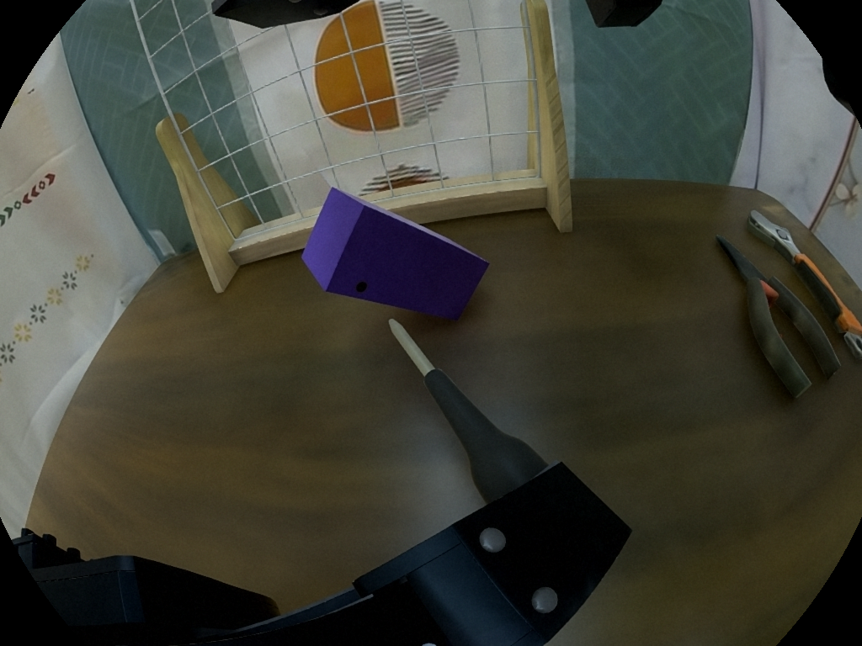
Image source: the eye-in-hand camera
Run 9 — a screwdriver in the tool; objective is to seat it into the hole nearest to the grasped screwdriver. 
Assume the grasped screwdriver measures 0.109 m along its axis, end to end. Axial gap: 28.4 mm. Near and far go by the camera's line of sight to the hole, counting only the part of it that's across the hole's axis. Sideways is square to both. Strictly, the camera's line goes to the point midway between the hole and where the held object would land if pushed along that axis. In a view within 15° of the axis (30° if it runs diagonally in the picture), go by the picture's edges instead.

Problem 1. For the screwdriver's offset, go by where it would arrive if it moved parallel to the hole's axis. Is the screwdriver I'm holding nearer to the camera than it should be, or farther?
It's farther than it should be.
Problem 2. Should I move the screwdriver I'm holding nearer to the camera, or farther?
I should move it nearer.
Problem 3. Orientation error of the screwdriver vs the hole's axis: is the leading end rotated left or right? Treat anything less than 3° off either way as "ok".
right
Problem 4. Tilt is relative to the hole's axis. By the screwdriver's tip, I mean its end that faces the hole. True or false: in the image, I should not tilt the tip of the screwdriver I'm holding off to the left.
False
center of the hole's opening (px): x=361, y=287
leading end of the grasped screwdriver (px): x=391, y=321
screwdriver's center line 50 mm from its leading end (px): x=456, y=407
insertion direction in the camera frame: [-0.57, -0.52, 0.64]
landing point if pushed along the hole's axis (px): x=363, y=290
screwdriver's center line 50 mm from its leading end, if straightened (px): x=466, y=400
